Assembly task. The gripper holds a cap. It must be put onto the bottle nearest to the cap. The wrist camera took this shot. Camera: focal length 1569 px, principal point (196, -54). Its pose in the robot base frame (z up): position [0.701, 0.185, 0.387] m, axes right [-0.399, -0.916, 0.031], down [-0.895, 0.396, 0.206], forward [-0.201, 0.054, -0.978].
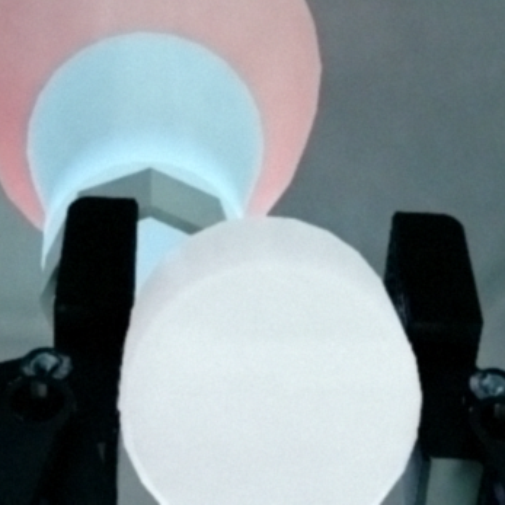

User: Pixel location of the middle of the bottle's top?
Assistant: (144, 305)
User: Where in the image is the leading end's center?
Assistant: (262, 352)
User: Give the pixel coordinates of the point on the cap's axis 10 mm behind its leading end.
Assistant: (267, 384)
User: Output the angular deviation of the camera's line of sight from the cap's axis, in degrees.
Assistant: 19
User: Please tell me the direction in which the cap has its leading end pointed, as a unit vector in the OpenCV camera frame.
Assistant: [-0.01, -0.07, 1.00]
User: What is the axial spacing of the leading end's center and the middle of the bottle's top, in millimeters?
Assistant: 15.0
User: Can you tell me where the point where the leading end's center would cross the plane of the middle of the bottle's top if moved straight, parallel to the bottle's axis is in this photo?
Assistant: (253, 293)
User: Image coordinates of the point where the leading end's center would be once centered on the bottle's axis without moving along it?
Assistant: (144, 364)
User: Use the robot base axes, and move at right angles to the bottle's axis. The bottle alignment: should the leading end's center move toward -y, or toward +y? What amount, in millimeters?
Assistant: 12.3 mm +y
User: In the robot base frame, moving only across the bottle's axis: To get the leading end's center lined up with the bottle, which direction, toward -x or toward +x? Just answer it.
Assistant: +x
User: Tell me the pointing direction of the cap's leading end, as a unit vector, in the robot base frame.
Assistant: [-0.14, 0.03, -0.99]
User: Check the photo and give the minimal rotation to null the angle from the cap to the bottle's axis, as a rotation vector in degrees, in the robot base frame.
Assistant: [-2, -8, 0]
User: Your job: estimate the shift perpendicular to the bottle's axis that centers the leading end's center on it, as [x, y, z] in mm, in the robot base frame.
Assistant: [3.9, 12.3, 0.0]
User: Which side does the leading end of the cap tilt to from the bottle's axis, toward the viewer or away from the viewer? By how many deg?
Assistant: 8° away
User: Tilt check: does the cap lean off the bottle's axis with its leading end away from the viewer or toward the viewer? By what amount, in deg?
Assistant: 8° away
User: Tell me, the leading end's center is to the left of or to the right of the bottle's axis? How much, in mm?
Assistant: 12.9 mm right
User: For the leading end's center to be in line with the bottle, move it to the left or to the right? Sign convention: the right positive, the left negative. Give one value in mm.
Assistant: -12.9
